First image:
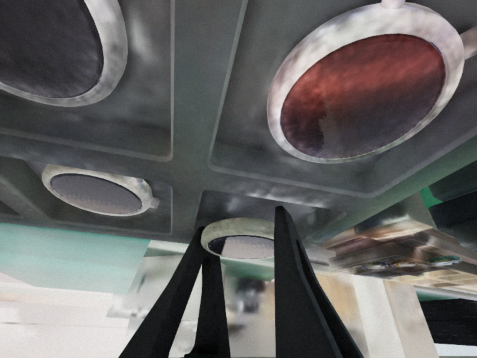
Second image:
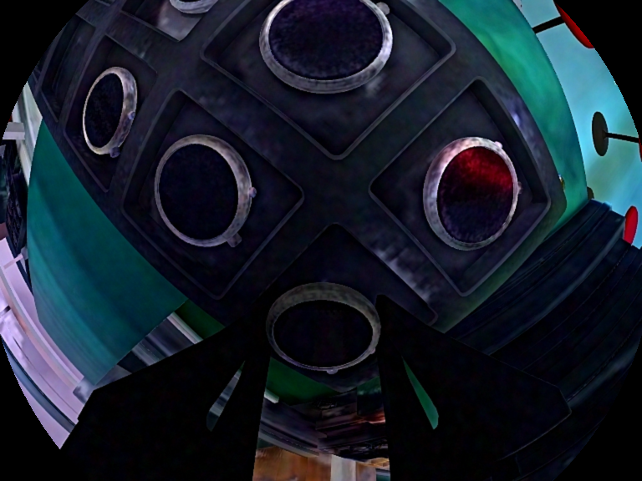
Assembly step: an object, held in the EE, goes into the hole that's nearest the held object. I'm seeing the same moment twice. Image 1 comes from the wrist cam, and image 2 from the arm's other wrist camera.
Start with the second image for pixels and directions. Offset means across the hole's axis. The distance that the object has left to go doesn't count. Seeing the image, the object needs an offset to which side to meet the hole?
The right
